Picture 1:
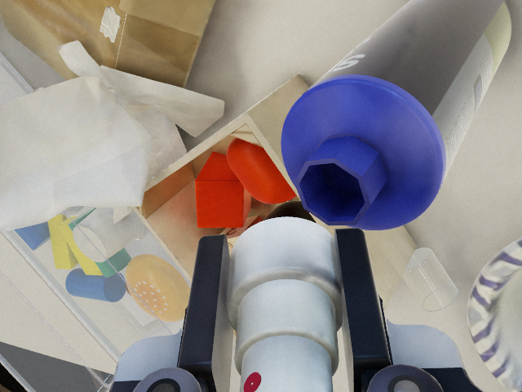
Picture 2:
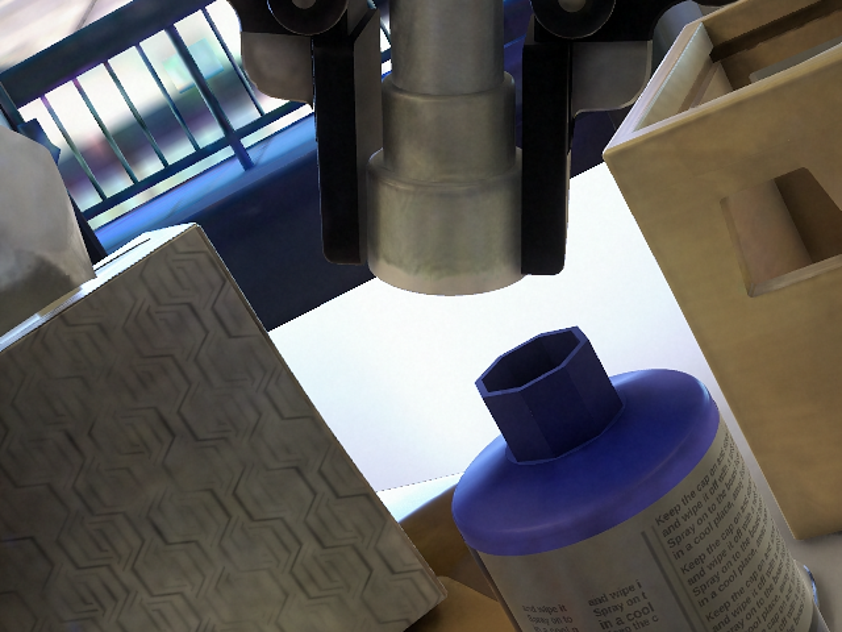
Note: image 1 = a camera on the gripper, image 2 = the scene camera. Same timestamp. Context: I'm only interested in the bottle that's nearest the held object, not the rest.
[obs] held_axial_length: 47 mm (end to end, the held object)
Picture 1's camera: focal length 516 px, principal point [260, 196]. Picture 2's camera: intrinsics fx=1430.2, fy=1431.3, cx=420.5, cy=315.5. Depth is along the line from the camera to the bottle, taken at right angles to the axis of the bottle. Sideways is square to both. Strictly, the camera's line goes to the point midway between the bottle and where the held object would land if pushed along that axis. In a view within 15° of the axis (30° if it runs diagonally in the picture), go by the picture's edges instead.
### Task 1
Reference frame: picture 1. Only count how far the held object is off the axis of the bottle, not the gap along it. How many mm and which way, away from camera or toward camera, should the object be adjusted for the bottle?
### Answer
6.5 mm toward the camera.

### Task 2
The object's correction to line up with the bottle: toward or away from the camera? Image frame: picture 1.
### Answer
Toward
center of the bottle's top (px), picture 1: [331, 193]
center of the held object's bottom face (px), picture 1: [285, 259]
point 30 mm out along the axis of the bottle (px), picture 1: [280, 258]
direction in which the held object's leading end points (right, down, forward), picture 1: [0.02, -0.58, 0.82]
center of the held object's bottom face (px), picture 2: [451, 262]
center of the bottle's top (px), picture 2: [530, 360]
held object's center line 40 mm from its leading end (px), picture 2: [449, 23]
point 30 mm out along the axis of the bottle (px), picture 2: [450, 211]
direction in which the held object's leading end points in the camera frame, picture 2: [0.01, 0.90, 0.43]
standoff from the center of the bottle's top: 23.4 mm
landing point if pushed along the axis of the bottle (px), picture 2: [514, 380]
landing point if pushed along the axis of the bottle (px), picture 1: [323, 210]

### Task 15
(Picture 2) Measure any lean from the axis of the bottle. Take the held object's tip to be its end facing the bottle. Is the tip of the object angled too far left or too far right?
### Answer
Too far left

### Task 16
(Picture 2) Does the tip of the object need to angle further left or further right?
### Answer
Further right

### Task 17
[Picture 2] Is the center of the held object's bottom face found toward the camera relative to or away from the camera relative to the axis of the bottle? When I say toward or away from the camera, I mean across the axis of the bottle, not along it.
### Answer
toward
